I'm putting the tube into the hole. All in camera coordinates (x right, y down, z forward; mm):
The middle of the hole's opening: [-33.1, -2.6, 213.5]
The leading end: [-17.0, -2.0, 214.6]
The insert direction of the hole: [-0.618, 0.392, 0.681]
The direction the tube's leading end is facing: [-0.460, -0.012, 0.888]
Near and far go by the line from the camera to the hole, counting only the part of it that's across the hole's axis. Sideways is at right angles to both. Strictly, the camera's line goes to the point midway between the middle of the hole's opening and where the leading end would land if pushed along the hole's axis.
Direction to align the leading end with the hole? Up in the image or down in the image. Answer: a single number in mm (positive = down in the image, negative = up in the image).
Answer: -10.2
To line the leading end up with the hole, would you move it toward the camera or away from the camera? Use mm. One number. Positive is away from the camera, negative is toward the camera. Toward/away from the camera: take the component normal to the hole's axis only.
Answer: -8.8
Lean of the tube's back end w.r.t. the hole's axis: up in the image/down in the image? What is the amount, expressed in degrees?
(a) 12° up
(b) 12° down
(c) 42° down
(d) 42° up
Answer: b
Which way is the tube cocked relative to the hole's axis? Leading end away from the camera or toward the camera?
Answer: away
